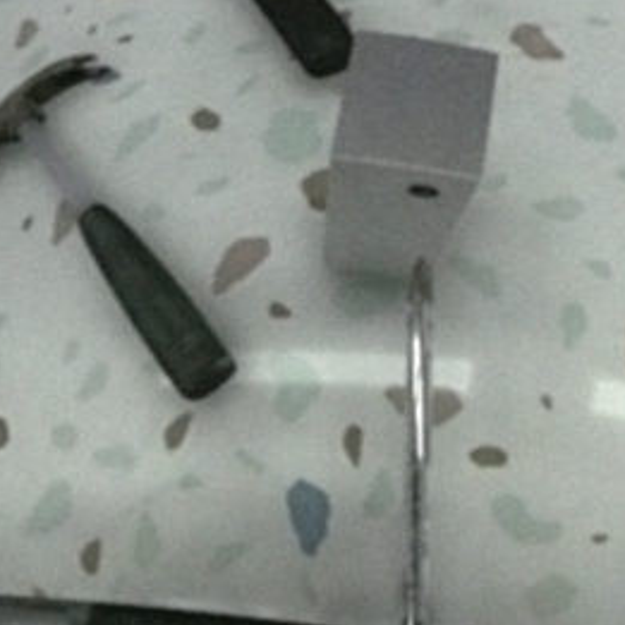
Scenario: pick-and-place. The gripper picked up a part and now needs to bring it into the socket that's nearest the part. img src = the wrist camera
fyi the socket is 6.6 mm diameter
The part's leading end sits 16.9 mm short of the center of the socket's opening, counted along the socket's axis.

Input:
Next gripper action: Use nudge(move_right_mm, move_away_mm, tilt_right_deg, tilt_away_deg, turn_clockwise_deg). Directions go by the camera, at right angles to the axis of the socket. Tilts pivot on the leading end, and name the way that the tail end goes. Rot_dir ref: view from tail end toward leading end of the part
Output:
nudge(-1.4, 4.0, -6, 2, 0)
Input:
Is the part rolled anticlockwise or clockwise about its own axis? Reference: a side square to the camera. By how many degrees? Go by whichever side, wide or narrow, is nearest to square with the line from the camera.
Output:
Can't tell exactly from this view: somewhere between 46° clockwise and 3° clockwise. A closer look or another angle would help.
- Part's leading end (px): (421, 256)
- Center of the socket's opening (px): (423, 191)
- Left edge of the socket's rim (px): (406, 189)
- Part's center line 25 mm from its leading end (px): (419, 377)
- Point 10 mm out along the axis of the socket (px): (417, 233)
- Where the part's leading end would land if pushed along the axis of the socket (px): (432, 183)
